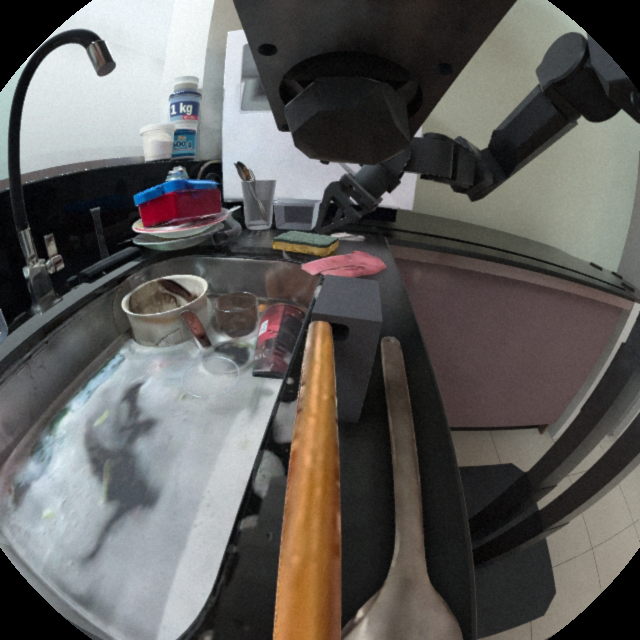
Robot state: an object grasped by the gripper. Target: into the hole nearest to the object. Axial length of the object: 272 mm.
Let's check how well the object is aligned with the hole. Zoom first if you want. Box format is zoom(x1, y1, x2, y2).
zoom(260, 280, 360, 380)
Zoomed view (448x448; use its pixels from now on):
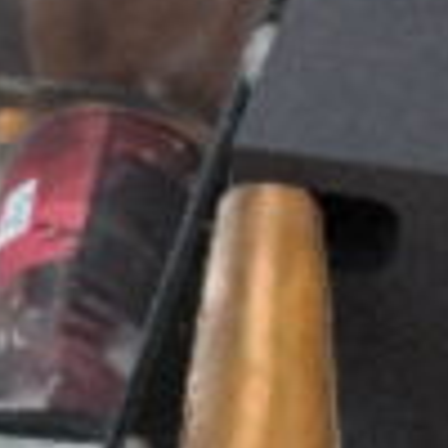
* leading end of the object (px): (268, 212)
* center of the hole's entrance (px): (333, 232)
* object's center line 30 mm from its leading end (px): (261, 414)
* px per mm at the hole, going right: 9.1
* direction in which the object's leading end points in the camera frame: [0.02, -0.58, 0.82]
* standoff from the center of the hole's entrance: 1.2 mm
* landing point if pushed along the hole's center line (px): (270, 207)
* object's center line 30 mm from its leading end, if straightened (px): (217, 389)

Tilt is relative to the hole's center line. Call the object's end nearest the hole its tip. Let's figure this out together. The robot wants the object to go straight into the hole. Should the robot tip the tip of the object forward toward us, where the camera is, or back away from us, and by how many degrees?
Back away from us, 4 degrees.

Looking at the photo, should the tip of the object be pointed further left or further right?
It should be pointed further right.
